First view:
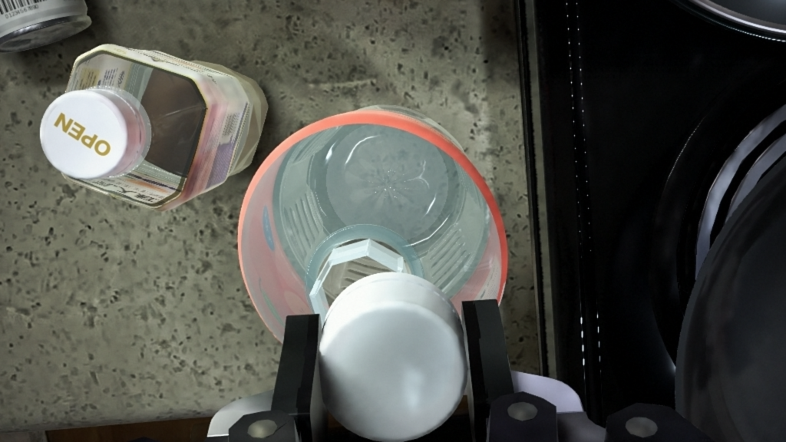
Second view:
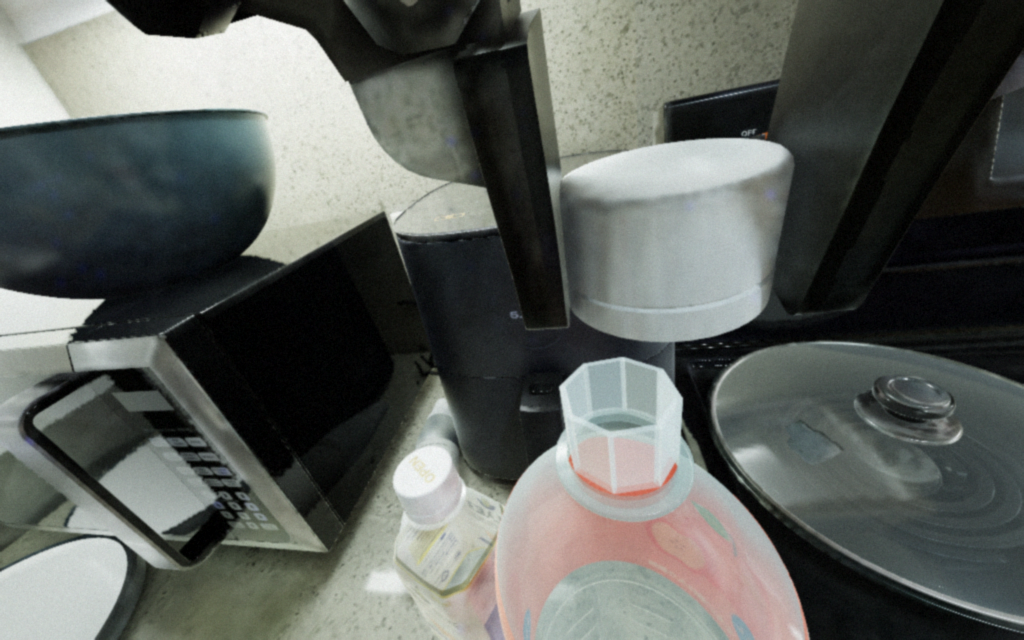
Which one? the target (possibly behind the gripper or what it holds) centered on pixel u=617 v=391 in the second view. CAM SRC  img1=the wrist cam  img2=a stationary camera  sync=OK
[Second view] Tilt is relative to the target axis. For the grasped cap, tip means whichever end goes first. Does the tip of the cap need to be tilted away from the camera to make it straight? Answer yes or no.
no

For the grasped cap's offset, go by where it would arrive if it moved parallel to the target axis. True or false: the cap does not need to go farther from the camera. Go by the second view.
False

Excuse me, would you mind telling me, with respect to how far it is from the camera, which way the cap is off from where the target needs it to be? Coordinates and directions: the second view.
Too near the camera

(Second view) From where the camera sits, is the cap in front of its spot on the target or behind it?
in front

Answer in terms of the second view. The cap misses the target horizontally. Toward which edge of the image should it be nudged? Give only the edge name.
left

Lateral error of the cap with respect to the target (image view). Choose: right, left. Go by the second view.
Right
